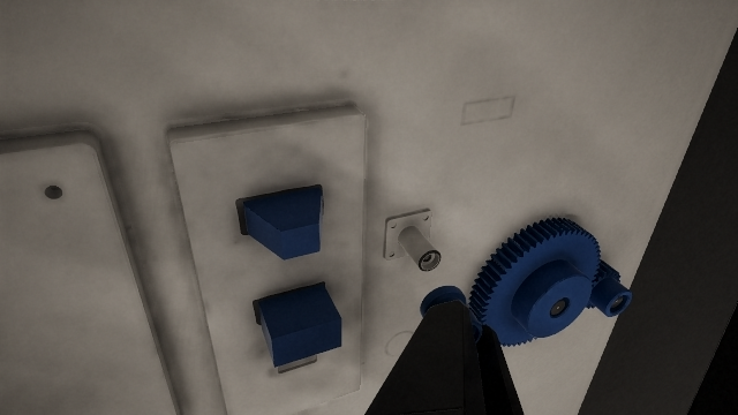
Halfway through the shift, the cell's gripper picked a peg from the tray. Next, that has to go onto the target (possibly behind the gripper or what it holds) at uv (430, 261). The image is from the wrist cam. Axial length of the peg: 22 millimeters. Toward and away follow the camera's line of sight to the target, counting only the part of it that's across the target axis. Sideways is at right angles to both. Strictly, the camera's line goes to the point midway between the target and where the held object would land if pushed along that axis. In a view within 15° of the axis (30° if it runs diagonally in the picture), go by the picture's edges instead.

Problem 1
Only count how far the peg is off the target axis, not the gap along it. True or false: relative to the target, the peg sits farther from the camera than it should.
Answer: True
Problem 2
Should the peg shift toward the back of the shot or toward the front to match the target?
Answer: Toward the front
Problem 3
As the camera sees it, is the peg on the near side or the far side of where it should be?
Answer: the far side
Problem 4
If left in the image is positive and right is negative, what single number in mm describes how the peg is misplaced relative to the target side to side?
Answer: +6 mm
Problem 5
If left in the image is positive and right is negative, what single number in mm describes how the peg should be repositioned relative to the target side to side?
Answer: -6 mm
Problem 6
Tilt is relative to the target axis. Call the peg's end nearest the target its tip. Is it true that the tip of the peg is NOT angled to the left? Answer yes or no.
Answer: yes
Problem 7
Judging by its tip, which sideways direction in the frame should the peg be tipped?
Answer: Left
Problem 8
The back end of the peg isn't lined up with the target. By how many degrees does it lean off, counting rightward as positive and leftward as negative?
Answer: -7.0°
